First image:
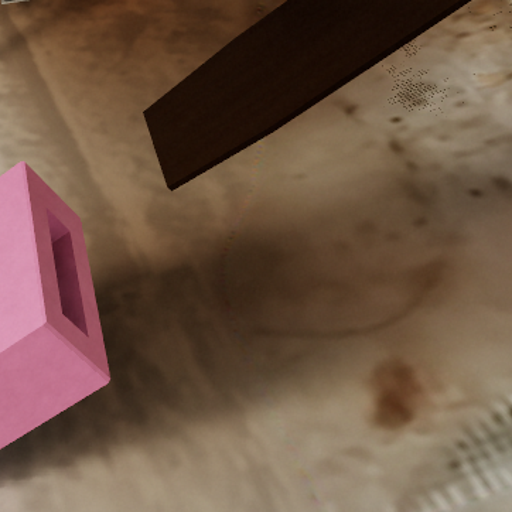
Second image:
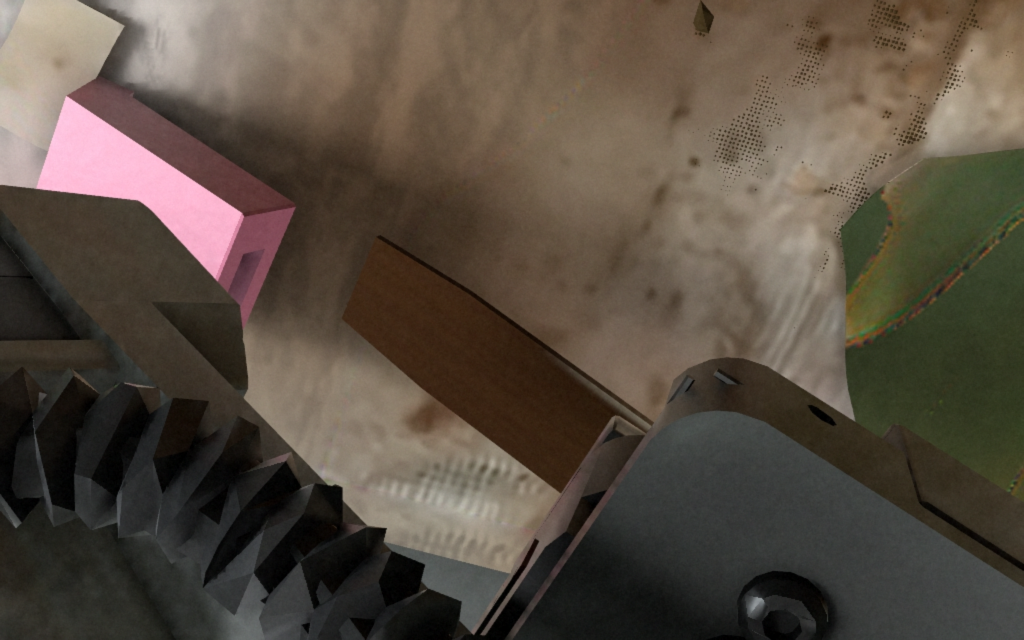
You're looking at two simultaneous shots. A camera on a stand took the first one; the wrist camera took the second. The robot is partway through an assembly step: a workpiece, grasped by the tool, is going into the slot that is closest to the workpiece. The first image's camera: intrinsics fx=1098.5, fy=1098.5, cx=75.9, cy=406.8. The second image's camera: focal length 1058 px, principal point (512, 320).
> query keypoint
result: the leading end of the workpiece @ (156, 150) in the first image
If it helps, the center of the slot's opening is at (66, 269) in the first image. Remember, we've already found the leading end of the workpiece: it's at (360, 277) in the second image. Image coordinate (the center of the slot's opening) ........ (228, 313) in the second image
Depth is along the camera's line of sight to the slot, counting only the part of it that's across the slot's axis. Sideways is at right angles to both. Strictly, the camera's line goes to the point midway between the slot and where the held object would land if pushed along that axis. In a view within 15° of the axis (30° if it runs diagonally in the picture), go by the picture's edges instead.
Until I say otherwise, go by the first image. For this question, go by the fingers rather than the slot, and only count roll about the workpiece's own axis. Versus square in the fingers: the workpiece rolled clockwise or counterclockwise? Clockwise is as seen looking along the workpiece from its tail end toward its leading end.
Counterclockwise
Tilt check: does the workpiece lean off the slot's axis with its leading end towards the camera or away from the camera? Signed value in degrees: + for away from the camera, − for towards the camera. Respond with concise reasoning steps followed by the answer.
If it were straight, the workpiece would be seen about 79° from end-on
It's seen about 76° from end-on
Its tail end leans 79 - 76 = 3° towards the camera, so its leading end points away from the camera
Answer: +3
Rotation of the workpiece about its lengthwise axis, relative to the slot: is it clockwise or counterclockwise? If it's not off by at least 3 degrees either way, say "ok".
Counterclockwise
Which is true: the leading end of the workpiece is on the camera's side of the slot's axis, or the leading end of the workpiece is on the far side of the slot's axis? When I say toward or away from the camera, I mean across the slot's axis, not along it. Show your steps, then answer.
The first image: leading end at (156, 150), slot at (66, 269)
The second image: leading end at (360, 277), slot at (228, 313)
Let g be the gap along the axis, d the offset away from the first image's camera, and s the offset downward in the first image
s ≈ -7.9 mm
In the first image it looks 24.4 mm out along the axis: 0.95 g + 0.32 d + 0.01 s = 24.4
In the second image it looks -18.9 mm across the axis (down is positive): -1.0 d + 0.07 s = -18.9
Solving: g = 19.6 mm, d = 18.3 mm
Answer: Far side
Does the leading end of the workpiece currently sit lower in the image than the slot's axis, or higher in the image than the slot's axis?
Higher
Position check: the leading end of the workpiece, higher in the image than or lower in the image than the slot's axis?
Higher
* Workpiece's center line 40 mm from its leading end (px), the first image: (361, 8)
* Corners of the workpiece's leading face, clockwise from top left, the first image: (142, 111), (146, 115), (171, 191), (167, 187)
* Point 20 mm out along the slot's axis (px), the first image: (165, 203)
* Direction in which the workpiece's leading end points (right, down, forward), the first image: [-0.78, 0.46, 0.42]
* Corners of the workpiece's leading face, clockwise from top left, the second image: (376, 236), (380, 234), (345, 316), (341, 319)
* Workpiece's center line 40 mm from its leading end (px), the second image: (535, 406)
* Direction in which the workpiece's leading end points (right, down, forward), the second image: [-0.79, -0.57, 0.22]
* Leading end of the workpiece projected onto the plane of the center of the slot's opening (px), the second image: (277, 222)
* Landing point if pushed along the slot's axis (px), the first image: (67, 212)
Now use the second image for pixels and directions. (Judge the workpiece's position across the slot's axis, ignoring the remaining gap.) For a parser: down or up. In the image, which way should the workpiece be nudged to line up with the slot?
down
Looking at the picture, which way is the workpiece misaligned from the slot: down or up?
Up
